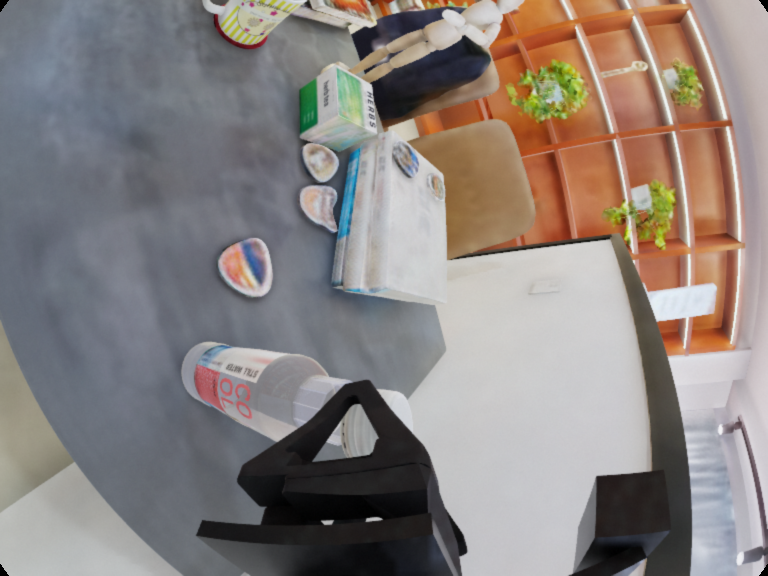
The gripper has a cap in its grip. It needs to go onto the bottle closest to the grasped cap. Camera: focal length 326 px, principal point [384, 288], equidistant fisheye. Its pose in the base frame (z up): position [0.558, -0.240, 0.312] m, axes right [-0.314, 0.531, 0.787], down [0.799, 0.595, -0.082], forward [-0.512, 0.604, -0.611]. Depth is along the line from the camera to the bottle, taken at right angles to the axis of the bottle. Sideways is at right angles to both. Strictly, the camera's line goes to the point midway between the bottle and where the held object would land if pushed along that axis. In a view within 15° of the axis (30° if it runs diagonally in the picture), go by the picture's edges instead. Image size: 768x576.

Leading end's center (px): [358, 428]
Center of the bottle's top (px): [343, 413]
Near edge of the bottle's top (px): [319, 406]
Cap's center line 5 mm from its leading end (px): [366, 429]
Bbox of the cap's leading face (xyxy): [339, 393, 373, 463]
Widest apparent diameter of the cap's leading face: 70 px
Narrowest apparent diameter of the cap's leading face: 33 px
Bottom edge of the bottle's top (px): [335, 445]
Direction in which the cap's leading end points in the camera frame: [-0.92, 0.16, 0.36]
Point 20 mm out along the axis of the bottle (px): [372, 419]
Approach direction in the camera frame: [-0.79, 0.08, 0.61]
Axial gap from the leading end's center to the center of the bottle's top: 0.57 cm
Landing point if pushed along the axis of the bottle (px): [350, 426]
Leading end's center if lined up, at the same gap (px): [351, 415]
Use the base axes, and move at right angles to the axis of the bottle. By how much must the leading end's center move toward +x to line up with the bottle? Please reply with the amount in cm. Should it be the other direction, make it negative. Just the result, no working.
-0.50
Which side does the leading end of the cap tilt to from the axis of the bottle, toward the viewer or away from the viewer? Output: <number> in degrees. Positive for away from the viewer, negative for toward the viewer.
-13
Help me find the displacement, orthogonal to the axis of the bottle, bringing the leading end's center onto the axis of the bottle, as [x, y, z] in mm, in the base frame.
[-5.0, -8.6, 0.0]
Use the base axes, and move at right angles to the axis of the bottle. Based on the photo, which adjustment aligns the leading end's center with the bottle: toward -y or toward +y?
-y
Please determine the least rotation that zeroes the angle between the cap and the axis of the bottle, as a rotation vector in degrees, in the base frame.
[10, 13, 0]
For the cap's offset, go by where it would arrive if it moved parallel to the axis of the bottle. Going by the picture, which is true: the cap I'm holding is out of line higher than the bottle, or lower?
lower
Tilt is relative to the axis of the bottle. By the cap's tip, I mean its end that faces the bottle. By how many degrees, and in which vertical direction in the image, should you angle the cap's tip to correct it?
11° up
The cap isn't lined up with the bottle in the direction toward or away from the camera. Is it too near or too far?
Too far
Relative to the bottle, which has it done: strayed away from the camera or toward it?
away
